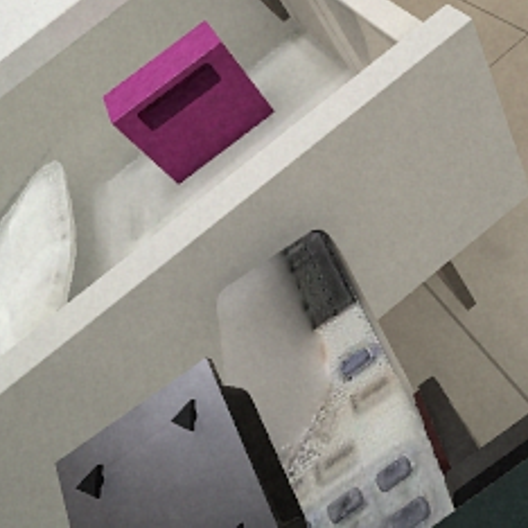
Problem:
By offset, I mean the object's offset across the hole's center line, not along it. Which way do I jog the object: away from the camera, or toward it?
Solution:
away
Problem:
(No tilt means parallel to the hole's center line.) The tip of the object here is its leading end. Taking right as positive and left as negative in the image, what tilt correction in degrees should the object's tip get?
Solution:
-7°
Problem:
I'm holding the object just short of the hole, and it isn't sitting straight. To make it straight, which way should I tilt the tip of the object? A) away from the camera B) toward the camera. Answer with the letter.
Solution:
B
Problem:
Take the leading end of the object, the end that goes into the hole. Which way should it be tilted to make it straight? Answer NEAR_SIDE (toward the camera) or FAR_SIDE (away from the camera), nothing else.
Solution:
NEAR_SIDE
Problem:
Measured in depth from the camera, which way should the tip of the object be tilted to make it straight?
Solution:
Toward the camera
